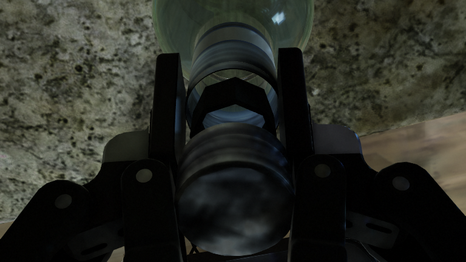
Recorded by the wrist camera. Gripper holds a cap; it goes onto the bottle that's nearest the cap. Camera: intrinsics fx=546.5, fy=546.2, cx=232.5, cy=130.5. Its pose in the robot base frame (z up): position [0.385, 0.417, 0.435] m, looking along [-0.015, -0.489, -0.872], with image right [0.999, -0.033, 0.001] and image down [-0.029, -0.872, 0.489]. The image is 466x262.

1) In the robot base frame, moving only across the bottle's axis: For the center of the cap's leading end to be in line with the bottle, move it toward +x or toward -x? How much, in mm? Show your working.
Move to the right ≈ -0.1 mm, along [1.00, -0.03, 0.00]
Move away from the viewer ≈ -3.1 mm, along [-0.03, -1.00, 0.00]
x: -0.1 × 1.0 + -3.1 × -0.03 = 0.0 mm
Answer: 0.0 mm
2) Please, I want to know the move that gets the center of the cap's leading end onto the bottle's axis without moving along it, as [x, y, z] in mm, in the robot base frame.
[0.0, 3.1, 0.0]
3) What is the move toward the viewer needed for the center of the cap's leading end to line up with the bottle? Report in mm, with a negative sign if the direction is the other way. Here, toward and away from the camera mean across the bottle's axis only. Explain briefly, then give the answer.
Leading end at (233, 167), bottle at (233, 138)
Gap along the axis ≈ 9.8 mm
Pushed straight on, it lands at (233, 148)
Its miss has a component of 9.5 px away from the viewer
Scale that way ≈ 3.08 px/mm
Offset = 9.5 / 3.08 = 3.1 mm
Answer: 3.1
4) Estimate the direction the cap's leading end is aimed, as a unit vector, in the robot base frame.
[-0.02, 0.07, -1.00]
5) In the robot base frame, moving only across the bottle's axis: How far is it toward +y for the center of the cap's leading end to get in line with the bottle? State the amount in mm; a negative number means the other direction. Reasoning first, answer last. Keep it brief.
Move to the right ≈ -0.1 mm, along [1.00, -0.03, 0.00]
Move away from the viewer ≈ -3.1 mm, along [-0.03, -1.00, 0.00]
y: -0.1 × -0.03 + -3.1 × -1.0 = 3.1 mm
Answer: 3.1
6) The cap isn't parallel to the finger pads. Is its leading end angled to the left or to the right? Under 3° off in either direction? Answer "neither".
neither
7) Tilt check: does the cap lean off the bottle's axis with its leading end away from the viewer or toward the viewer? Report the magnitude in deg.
4° toward
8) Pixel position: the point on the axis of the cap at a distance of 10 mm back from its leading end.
(234, 191)
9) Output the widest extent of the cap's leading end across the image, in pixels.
111
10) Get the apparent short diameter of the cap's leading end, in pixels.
89
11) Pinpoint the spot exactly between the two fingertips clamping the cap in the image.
(231, 74)
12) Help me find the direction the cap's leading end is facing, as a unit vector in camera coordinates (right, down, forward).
[-0.02, -0.55, 0.83]
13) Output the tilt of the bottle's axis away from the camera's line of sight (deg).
30
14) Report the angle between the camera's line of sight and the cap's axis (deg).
37
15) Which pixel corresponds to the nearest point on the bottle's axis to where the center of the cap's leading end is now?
(233, 157)
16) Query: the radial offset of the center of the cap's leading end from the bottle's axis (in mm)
3.1
